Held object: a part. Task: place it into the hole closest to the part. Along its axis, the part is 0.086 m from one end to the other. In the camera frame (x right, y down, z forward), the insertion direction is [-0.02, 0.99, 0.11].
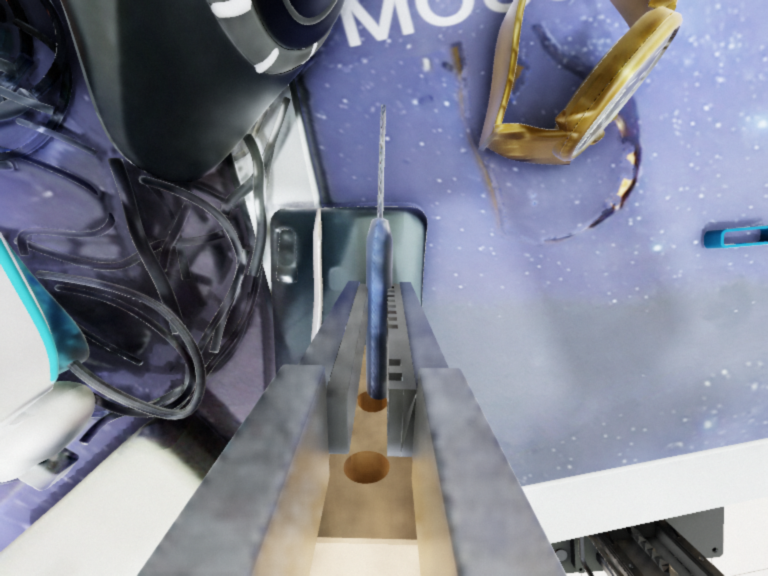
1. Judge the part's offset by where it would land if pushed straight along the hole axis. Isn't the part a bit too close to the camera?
No

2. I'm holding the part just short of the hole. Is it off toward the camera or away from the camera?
It's off away from the camera.

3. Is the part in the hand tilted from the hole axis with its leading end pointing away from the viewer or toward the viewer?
away

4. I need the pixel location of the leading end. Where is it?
(378, 391)

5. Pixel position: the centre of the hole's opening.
(373, 400)

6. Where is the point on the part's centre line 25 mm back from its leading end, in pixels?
(379, 316)

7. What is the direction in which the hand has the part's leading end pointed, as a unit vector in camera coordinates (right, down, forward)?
[-0.01, 0.99, 0.17]

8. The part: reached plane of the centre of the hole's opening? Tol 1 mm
yes

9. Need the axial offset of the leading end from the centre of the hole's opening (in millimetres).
0.8

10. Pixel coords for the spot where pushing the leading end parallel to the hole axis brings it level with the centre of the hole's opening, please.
(378, 393)
